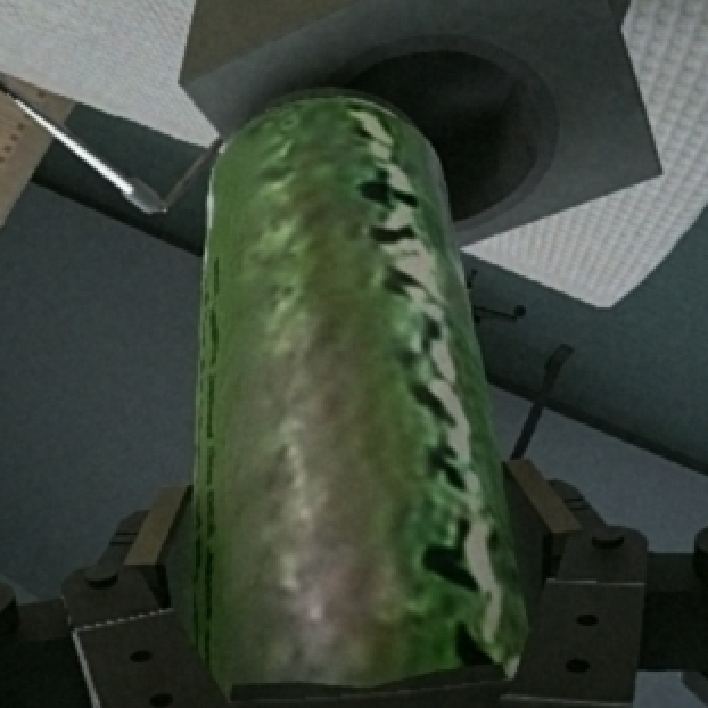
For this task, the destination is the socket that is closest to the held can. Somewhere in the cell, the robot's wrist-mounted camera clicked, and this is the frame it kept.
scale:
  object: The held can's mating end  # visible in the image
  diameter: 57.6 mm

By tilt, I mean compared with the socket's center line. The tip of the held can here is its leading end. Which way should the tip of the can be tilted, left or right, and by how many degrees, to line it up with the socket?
Right, 2 degrees
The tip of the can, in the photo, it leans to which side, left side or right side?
left
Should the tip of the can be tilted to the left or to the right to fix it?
The tip should be tilted to the right.
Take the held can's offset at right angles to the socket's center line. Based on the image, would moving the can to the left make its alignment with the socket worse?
Yes
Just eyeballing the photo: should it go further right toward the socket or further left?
It should go further right.
